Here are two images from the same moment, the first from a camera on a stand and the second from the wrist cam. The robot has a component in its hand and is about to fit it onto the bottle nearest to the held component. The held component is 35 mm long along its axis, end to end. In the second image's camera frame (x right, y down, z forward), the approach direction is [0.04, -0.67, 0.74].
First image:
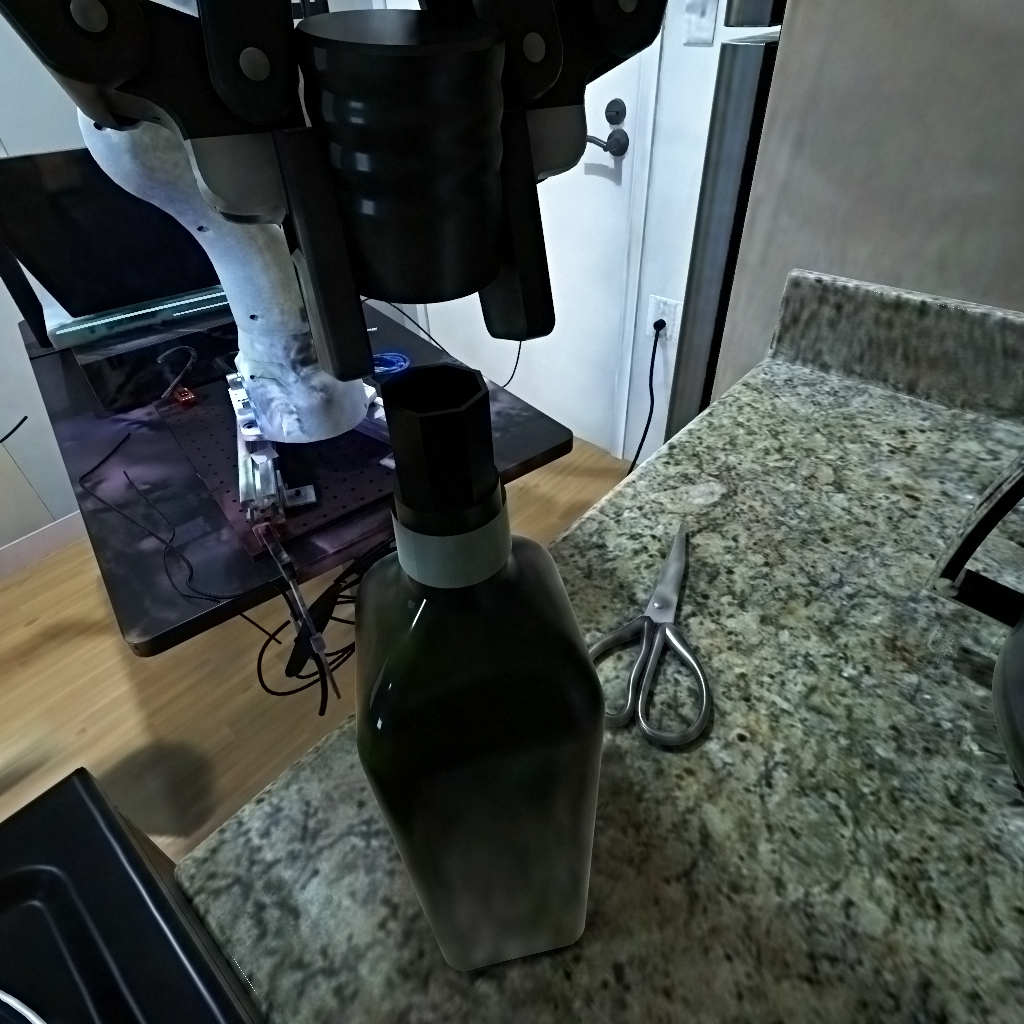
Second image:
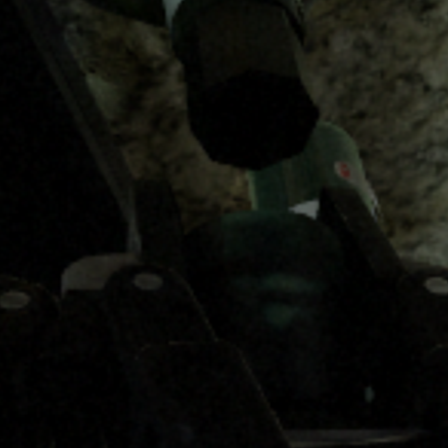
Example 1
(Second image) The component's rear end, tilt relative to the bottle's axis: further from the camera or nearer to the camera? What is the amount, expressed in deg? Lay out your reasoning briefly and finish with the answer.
Leading end at (255, 263)
20 mm back along its center line: (266, 364)
If it were straight, that would be at (266, 355)
The difference has a component of 9.2 px further from the camera
At about 3.64 px/mm, that's 9.2 / 3.64 = 2.5 mm
Its rear end leans asin(2.5 / 20) = 7° that way, so its leading end points nearer to the camera
So: further, 7 degrees

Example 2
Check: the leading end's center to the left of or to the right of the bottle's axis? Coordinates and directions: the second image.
left

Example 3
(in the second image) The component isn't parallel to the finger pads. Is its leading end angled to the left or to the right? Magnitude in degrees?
0 degrees

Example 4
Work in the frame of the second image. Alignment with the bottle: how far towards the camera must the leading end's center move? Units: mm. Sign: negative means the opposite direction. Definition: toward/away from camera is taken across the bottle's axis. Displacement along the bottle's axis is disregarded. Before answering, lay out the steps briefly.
The second image: leading end at (255, 263), bottle at (254, 122)
The first image: leading end at (418, 264), bottle at (433, 387)
Let g be the gap along the axis, d the offset away from the second image's camera, and s the offset to the right in the second image
s ≈ -3.8 mm
In the second image it looks 24.3 mm out along the axis: 0.63 g + 0.78 d + 0.01 s = 24.3
In the first image it looks 22.8 mm out along the axis: 0.88 g - 0.41 d + 0.25 s = 22.8
Solving: g = 30.2 mm, d = 6.8 mm
So: 6.8

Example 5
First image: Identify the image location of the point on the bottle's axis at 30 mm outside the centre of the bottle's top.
(414, 252)

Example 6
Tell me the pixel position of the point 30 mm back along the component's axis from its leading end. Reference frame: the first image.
(402, 69)

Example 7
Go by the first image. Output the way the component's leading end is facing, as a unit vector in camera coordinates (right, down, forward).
[-0.03, 0.69, 0.72]

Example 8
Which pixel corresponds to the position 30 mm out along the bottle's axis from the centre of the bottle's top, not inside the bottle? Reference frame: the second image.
(273, 232)

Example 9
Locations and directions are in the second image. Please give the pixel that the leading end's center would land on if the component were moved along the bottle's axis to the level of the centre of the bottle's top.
(239, 152)

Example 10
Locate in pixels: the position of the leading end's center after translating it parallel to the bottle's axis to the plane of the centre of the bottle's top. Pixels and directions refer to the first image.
(437, 405)

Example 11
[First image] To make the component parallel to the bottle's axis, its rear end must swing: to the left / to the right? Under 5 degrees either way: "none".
none

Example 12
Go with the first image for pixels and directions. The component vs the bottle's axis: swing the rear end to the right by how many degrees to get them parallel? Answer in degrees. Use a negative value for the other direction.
-3
